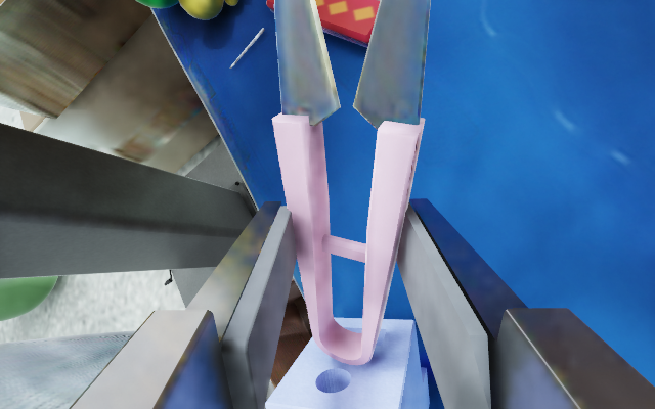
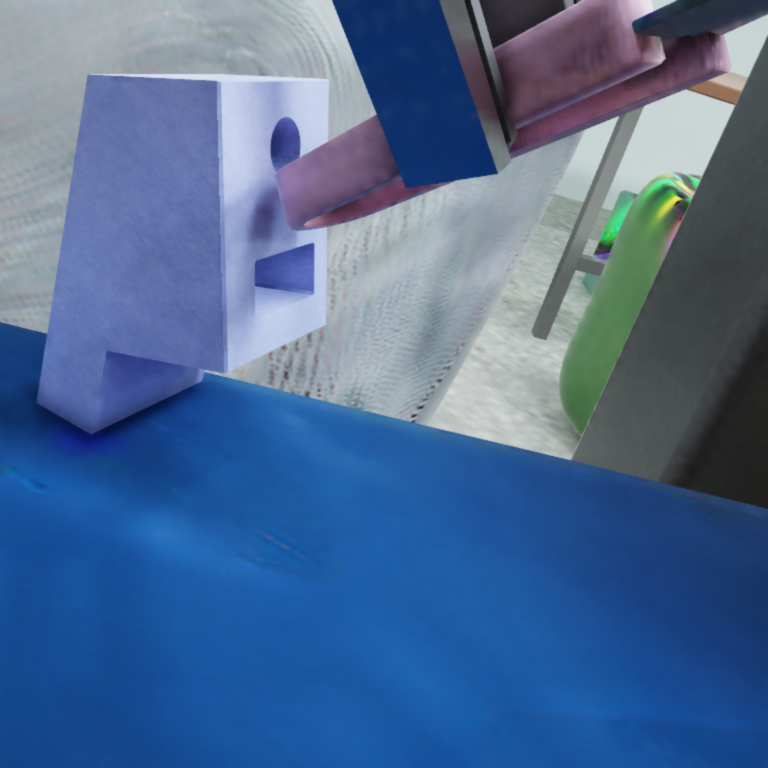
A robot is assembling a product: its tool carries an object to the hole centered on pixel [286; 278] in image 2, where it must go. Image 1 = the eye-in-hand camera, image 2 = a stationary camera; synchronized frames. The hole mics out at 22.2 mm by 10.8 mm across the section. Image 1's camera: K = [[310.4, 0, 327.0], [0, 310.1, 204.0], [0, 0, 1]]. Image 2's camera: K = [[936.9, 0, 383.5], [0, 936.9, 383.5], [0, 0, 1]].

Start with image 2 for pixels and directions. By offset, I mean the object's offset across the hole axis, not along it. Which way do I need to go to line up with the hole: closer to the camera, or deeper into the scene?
Deeper into the scene.
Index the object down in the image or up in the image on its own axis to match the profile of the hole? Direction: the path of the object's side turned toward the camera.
Down
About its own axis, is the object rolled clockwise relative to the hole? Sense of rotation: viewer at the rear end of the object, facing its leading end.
Yes
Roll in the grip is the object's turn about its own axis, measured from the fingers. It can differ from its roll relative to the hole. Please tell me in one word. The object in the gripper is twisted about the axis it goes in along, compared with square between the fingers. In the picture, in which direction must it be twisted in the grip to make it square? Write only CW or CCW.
CCW
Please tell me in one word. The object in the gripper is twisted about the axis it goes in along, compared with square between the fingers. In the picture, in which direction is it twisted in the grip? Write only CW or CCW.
CW
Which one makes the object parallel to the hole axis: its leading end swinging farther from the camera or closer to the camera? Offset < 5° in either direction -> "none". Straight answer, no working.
Closer
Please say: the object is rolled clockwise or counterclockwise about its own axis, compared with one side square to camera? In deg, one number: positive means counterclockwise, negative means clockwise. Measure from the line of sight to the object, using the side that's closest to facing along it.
-14
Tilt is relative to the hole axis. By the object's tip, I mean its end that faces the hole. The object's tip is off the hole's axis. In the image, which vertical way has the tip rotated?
Down
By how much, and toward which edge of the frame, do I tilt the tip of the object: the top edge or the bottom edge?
20° toward the top edge
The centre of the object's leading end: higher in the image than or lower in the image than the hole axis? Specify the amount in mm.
Higher, 13.9 mm
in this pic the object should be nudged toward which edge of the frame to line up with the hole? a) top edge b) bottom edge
b
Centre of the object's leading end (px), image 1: (346, 349)
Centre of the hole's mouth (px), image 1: (354, 335)
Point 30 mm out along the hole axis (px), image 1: (343, 257)
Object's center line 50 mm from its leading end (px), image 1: (346, 228)
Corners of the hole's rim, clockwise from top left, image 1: (331, 326), (386, 329), (381, 345), (322, 341)
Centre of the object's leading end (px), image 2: (299, 205)
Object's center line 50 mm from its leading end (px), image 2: (515, 105)
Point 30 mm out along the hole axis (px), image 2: (430, 299)
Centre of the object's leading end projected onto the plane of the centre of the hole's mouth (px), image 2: (281, 203)
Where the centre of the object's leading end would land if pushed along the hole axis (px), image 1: (347, 359)
